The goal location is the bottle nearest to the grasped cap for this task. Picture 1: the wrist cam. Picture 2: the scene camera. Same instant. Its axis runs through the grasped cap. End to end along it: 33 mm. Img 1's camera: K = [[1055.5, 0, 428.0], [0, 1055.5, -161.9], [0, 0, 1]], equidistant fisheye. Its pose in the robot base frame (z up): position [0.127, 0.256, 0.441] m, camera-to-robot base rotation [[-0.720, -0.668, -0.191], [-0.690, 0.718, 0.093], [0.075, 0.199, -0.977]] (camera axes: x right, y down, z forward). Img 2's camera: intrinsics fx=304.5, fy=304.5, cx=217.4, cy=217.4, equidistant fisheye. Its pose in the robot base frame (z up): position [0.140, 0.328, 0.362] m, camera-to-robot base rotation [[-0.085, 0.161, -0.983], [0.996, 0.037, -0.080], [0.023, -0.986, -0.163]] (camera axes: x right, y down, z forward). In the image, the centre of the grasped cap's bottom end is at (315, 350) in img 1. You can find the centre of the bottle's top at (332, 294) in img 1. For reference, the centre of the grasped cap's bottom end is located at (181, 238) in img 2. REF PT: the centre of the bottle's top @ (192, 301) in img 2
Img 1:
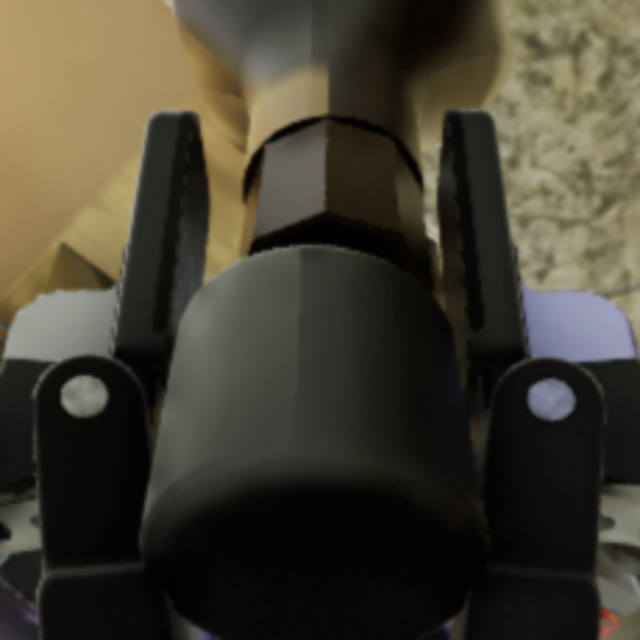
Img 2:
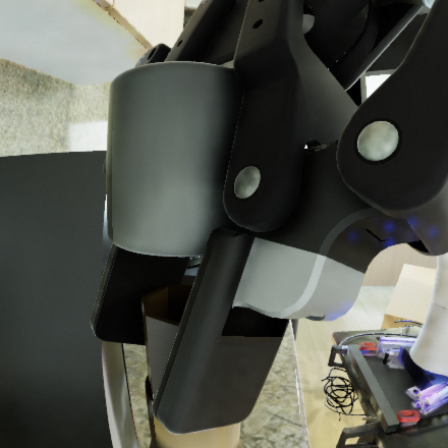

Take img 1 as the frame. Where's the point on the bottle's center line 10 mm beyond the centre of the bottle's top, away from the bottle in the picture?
(331, 342)
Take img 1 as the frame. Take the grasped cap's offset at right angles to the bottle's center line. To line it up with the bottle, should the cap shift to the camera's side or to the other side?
the other side
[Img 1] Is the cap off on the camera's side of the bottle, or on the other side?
the camera's side
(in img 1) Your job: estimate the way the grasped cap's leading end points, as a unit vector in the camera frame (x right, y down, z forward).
[-0.08, -0.21, 0.98]
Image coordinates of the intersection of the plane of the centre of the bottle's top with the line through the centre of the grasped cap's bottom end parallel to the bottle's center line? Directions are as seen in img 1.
(318, 268)
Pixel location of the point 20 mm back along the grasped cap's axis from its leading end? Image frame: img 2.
(182, 143)
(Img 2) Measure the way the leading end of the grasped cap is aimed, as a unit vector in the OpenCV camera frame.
[-0.02, 0.99, 0.15]
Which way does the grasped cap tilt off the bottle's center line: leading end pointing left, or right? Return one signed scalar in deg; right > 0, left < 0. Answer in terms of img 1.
-0.5
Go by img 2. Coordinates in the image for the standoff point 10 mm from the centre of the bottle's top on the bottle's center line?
(192, 262)
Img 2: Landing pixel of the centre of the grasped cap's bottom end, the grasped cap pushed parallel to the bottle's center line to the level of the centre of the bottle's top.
(181, 308)
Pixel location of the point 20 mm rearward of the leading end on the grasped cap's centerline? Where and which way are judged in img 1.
(315, 475)
